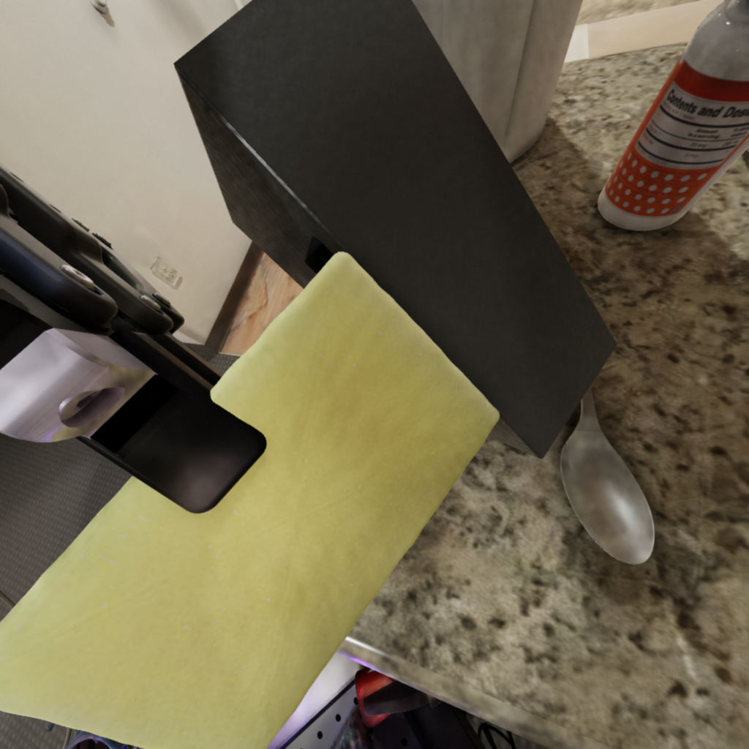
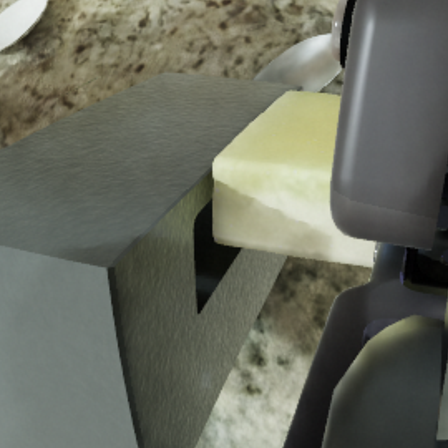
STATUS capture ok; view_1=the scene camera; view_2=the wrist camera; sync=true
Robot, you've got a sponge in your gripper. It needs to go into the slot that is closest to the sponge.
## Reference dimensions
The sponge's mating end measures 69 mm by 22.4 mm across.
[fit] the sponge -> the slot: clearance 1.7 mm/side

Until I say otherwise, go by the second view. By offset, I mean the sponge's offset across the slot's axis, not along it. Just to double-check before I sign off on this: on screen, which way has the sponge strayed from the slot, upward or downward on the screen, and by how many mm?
Upward, 15.4 mm
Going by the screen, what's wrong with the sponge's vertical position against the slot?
It's high
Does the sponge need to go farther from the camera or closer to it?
Closer to the camera, by 0.8 mm.
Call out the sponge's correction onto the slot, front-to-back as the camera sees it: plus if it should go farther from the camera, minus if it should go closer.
-0.8 mm
